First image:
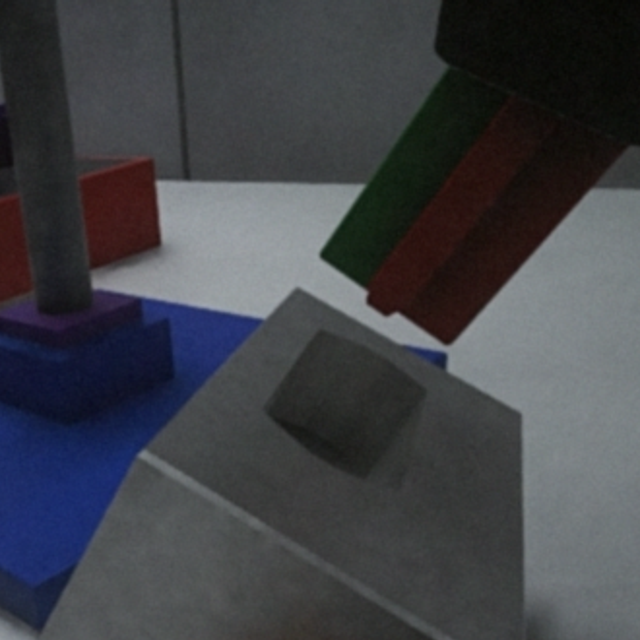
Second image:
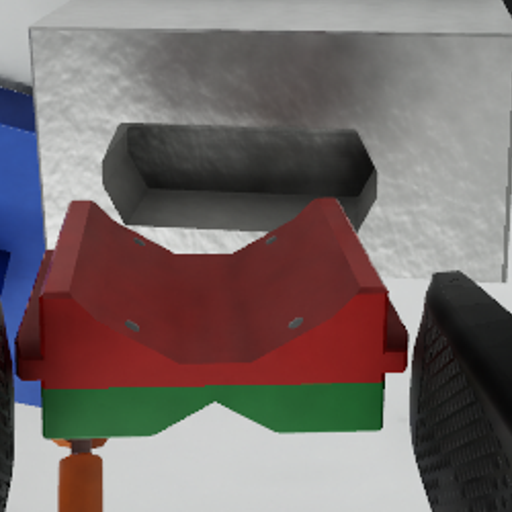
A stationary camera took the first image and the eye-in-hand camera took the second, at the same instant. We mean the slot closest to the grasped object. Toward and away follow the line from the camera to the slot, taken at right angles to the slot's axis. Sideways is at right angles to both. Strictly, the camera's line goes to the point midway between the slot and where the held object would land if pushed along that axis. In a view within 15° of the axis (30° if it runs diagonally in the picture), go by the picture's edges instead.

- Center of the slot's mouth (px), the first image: (354, 398)
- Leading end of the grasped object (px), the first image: (423, 243)
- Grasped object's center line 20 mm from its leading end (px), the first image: (525, 113)
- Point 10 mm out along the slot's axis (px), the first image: (392, 341)
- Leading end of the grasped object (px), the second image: (204, 255)
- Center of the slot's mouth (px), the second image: (236, 179)
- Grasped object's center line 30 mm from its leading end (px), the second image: (213, 343)
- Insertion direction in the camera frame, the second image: [0.16, -0.25, 0.95]
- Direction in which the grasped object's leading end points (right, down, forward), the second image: [-0.07, -0.17, 0.98]
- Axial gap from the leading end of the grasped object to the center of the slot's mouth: 23.1 mm
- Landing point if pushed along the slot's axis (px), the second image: (228, 198)
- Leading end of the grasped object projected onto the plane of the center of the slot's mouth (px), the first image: (334, 382)

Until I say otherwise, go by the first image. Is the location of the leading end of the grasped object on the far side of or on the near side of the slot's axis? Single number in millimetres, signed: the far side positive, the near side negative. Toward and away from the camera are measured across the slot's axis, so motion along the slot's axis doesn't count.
1.5

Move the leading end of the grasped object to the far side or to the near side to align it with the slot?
Near side

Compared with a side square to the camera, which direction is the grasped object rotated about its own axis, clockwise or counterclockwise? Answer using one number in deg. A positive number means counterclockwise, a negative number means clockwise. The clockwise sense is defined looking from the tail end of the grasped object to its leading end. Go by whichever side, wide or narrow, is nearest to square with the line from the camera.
1.0

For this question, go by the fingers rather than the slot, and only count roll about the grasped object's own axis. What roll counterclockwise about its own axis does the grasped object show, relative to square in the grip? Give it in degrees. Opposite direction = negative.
-1.2

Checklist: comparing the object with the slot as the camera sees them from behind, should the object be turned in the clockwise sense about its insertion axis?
No

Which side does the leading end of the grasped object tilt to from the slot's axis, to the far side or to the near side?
Far side

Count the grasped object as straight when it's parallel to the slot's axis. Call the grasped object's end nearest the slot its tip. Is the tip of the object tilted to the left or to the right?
The tip is tilted to the left.

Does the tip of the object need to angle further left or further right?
Further right

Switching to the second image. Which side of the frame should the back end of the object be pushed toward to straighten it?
Left

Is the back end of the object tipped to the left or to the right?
right
